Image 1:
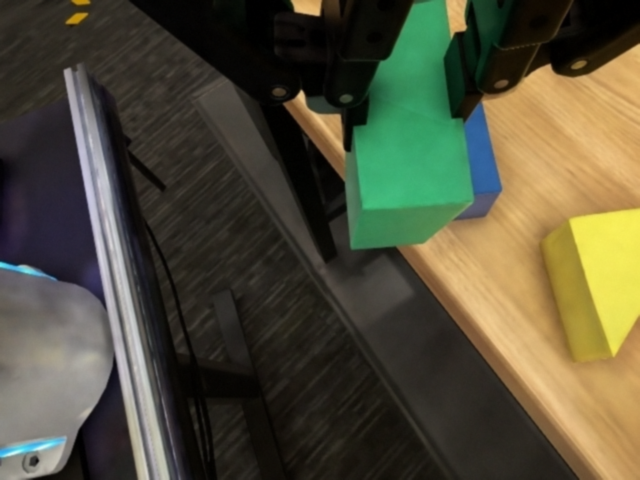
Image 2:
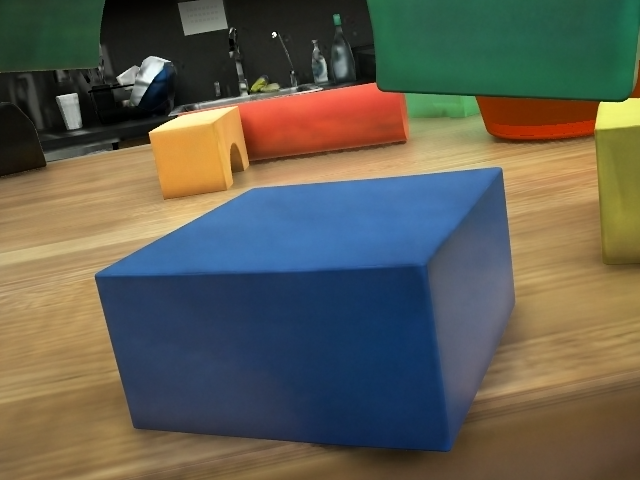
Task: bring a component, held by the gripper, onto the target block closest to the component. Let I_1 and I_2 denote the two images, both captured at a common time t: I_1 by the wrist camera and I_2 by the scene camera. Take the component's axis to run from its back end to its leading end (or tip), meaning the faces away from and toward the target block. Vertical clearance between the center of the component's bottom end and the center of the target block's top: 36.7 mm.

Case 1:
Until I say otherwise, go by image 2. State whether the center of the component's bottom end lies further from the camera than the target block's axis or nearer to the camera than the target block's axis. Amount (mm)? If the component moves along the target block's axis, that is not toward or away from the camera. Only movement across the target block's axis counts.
Nearer, 26.3 mm

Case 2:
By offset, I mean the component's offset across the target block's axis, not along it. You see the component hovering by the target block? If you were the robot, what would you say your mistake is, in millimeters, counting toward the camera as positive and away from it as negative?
+26.3 mm

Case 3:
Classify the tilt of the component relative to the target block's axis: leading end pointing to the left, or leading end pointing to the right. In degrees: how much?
Left, 10°

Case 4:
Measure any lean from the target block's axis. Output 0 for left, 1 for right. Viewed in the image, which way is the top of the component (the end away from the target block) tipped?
1
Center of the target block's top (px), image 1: (426, 143)
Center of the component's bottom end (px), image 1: (373, 108)
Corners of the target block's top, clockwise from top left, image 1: (357, 100), (479, 84), (504, 192), (369, 206)
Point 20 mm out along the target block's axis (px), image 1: (430, 123)
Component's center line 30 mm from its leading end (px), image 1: (379, 75)
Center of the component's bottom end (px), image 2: (206, 77)
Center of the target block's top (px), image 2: (316, 215)
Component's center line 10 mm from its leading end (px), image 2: (204, 22)
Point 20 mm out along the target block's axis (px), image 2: (301, 131)
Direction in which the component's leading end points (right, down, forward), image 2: [-0.02, 0.97, 0.25]
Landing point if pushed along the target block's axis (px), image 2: (243, 260)
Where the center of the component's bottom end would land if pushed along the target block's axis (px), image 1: (373, 145)
